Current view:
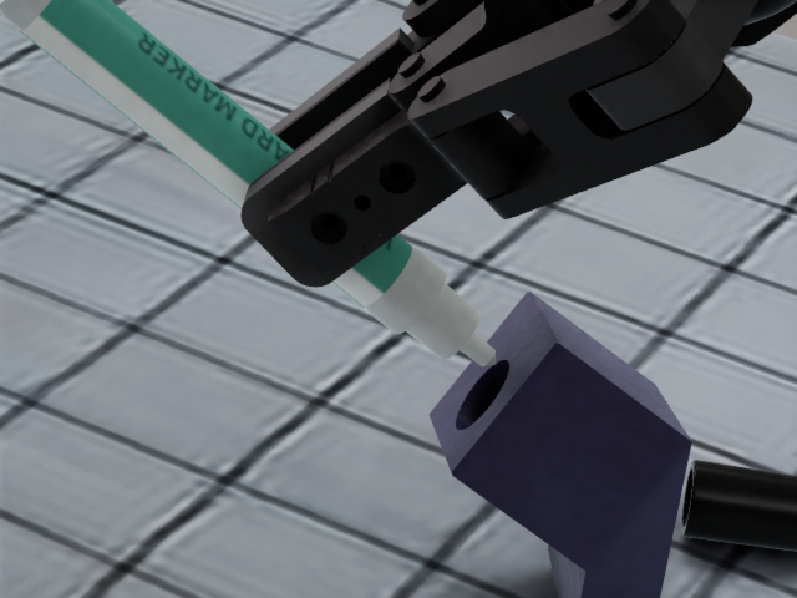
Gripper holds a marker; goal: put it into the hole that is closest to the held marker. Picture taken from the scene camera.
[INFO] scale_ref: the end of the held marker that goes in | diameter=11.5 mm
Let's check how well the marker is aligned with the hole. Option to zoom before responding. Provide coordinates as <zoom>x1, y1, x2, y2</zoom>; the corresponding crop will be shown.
<zoom>350, 230, 640, 520</zoom>
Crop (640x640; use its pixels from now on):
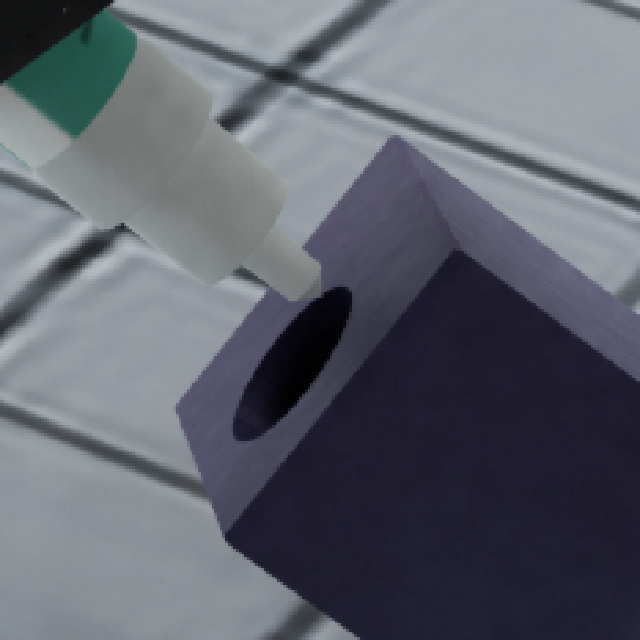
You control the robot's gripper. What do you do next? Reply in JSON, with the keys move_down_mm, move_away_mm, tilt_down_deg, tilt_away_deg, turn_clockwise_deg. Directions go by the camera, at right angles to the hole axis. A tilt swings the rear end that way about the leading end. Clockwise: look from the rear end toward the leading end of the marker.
{"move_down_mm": 6.1, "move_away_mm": 3.1, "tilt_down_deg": 3, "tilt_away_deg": 1, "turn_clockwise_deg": 0}
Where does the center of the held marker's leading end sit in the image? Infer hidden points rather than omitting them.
x=322, y=296
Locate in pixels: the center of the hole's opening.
x=292, y=364
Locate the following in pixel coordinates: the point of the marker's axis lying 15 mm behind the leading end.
x=190, y=189
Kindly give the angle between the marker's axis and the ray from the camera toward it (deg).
72
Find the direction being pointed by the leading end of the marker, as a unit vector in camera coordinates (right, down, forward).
[0.75, 0.60, 0.27]
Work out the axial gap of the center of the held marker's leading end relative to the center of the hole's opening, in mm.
2.3
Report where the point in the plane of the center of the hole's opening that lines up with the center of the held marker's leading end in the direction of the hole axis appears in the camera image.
x=343, y=311
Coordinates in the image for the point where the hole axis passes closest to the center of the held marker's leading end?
x=271, y=348
